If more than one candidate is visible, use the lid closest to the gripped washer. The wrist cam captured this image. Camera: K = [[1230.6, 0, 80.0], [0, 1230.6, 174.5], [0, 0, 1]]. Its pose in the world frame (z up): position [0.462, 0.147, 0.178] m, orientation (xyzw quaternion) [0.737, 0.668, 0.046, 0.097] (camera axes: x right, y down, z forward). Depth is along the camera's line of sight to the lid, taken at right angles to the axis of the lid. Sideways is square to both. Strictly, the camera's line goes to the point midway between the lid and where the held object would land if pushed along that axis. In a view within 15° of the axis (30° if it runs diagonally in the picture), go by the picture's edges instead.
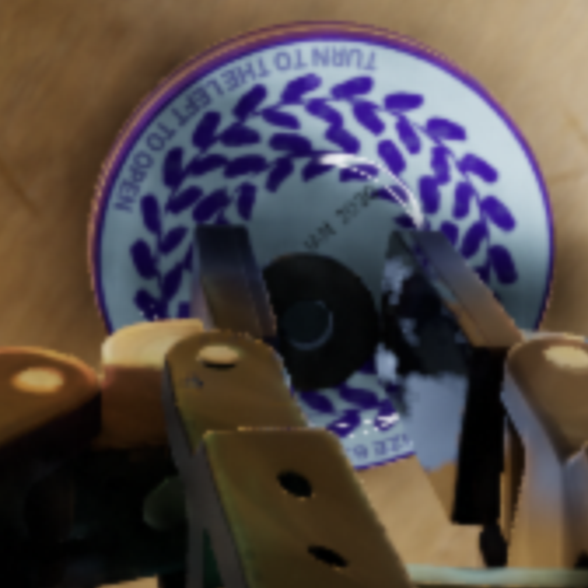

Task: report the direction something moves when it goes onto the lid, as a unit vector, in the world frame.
[0.00, 0.00, -1.00]

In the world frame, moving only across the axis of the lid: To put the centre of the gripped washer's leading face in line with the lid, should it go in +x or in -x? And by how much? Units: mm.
-x, 7 mm

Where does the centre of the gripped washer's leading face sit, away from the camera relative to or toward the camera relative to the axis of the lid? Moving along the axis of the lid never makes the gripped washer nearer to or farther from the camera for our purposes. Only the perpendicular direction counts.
away

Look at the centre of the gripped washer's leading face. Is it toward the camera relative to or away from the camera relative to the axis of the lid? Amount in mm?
away, 6 mm

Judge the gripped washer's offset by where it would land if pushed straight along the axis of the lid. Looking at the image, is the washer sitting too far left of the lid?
Yes

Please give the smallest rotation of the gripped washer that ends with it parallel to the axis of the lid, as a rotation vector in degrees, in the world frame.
[3, 1, 0]

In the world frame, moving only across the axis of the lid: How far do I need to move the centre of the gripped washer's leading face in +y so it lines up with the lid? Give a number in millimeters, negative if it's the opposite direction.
3
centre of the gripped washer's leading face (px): (304, 319)
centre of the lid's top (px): (318, 258)
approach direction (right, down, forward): [0.06, -0.21, 0.98]
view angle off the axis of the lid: 17 degrees
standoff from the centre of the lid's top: 5 mm
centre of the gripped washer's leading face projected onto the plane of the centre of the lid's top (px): (299, 307)
